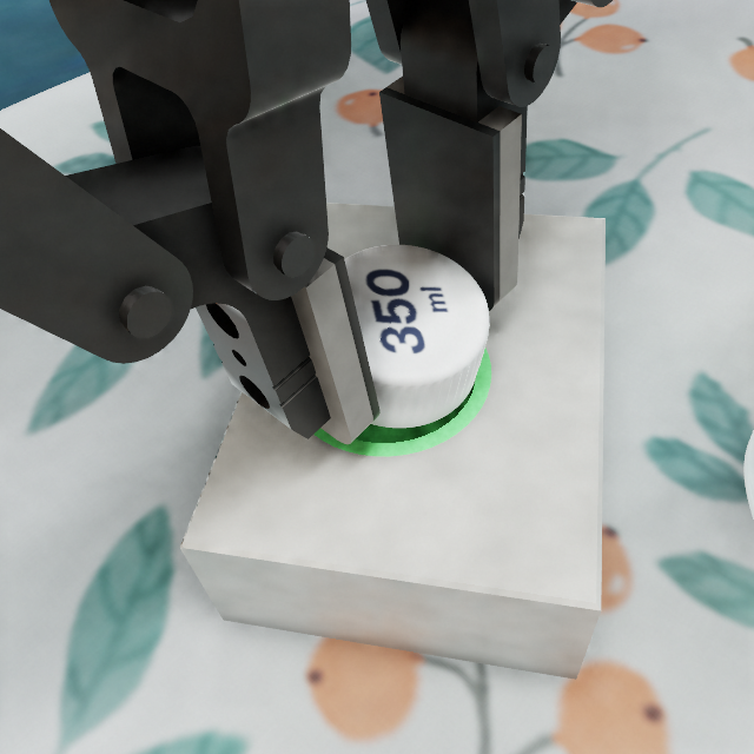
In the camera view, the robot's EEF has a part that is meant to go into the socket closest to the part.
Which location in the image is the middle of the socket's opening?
[388, 371]
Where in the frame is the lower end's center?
[395, 357]
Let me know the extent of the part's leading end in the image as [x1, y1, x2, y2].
[313, 293, 477, 428]
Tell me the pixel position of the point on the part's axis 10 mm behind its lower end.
[400, 323]
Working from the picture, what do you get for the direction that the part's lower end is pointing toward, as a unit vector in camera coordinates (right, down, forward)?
[-0.06, 0.54, 0.84]
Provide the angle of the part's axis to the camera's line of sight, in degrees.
35°
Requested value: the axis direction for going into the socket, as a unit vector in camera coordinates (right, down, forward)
[0.08, 0.64, 0.76]
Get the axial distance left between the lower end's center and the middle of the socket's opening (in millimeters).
5 mm
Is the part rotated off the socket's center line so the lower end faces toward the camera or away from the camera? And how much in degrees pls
Away, 8°
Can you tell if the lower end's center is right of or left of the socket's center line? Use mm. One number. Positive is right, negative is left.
2
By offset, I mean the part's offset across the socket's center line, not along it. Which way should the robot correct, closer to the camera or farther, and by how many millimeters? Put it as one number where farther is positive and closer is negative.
+1 mm
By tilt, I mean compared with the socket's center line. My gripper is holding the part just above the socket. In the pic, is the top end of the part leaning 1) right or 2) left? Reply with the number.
1
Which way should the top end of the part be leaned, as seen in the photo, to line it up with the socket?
Left
